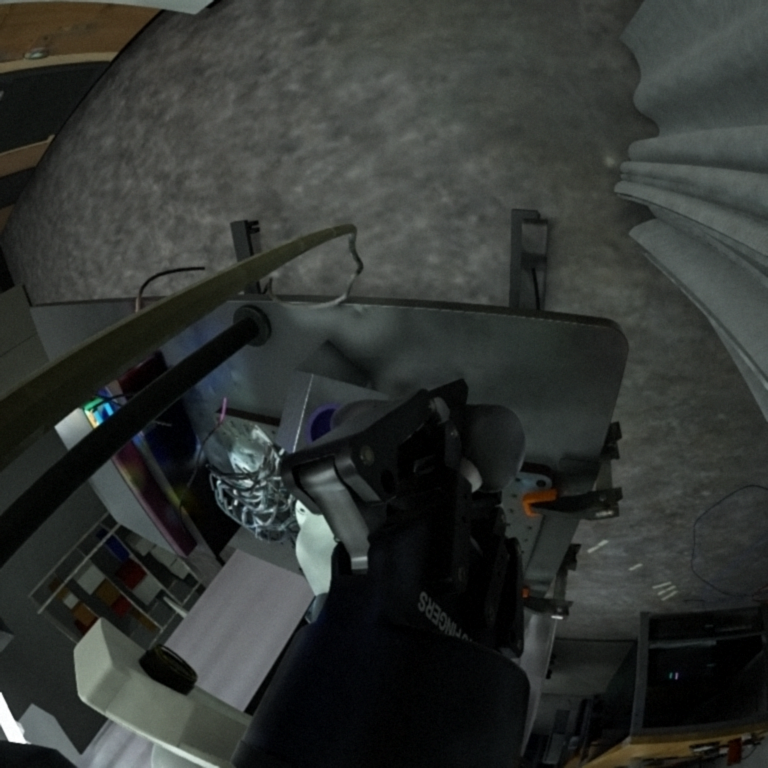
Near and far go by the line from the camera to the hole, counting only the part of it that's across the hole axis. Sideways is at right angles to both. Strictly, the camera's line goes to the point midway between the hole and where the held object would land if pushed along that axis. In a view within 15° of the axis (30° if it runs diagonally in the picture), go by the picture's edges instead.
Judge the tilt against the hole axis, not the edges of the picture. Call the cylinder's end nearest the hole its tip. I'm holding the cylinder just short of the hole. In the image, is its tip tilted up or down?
Down
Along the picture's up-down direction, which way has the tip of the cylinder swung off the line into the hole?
Downward
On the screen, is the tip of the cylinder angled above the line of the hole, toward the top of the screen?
No
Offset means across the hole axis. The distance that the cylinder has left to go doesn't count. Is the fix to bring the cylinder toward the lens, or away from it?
Away from the lens, 9.9 mm.
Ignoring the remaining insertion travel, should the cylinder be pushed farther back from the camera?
Yes.
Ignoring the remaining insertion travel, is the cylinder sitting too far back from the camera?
No.
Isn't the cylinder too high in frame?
Yes
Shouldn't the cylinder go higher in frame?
No
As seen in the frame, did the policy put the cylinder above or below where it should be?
Above
